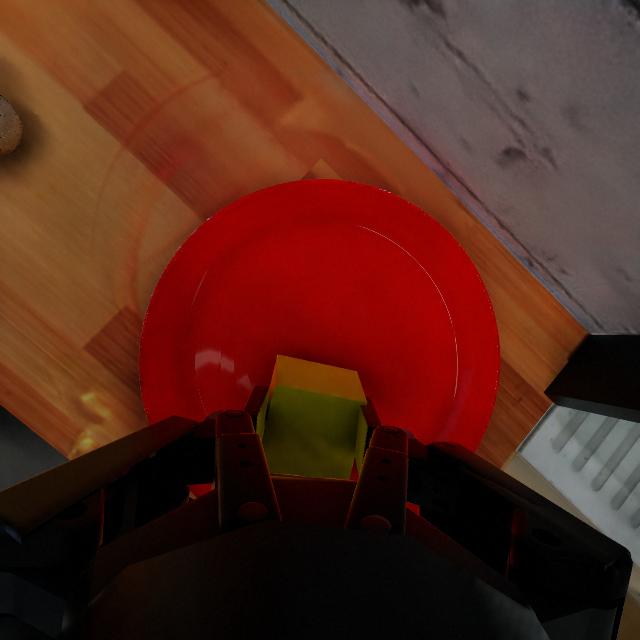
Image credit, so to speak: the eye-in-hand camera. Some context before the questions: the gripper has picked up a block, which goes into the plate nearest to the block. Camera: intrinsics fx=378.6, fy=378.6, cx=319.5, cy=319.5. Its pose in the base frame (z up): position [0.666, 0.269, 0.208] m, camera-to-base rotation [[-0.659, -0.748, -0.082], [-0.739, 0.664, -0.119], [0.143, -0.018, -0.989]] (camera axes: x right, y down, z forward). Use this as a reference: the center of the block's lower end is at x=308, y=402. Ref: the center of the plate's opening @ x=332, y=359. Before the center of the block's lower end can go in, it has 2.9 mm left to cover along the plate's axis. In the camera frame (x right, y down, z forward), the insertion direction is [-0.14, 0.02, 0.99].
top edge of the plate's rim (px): x=332, y=181
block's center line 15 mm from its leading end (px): x=312, y=410
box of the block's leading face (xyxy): [258, 354, 357, 449]
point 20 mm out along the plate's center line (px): x=340, y=363
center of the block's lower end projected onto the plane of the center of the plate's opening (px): x=307, y=401
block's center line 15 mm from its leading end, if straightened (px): x=312, y=409
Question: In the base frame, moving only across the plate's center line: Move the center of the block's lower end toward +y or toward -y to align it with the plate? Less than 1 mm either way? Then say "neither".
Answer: -y
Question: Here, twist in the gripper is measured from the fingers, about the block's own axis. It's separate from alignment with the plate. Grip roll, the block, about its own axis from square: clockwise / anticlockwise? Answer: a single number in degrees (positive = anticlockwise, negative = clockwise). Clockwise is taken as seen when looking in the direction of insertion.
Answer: -8
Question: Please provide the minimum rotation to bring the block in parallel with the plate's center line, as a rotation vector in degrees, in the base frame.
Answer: [1, 2, 0]
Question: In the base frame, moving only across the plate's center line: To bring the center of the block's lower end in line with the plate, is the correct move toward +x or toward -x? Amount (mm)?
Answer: 7.2 mm +x
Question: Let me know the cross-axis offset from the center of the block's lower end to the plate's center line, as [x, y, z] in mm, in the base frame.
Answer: [7.2, -22.8, 0.0]
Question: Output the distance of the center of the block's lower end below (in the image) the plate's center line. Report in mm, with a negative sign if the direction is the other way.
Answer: 20.5
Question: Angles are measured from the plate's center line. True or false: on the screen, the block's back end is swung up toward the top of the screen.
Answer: False
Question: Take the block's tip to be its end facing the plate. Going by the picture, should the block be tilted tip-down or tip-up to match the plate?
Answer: tip-down
